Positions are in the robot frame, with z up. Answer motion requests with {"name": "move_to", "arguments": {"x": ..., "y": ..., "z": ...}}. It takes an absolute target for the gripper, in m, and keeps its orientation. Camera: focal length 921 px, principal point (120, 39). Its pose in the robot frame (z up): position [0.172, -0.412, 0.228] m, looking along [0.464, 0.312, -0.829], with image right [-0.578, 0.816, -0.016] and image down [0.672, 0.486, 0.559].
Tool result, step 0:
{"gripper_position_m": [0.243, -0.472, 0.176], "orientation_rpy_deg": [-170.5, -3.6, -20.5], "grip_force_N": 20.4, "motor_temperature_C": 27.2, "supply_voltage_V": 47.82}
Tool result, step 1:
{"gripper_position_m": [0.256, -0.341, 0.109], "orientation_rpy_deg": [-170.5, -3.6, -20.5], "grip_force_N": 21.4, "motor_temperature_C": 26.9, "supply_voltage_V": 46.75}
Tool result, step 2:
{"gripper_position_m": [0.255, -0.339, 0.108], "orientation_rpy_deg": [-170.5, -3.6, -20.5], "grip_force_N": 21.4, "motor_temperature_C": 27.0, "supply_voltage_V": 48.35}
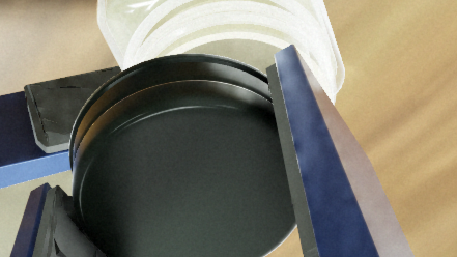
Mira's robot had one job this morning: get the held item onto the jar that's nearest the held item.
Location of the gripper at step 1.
[0.256, -0.341, 0.109]

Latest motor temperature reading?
27.0 C

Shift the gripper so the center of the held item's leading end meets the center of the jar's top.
{"name": "move_to", "arguments": {"x": 0.246, "y": -0.336, "z": 0.105}}
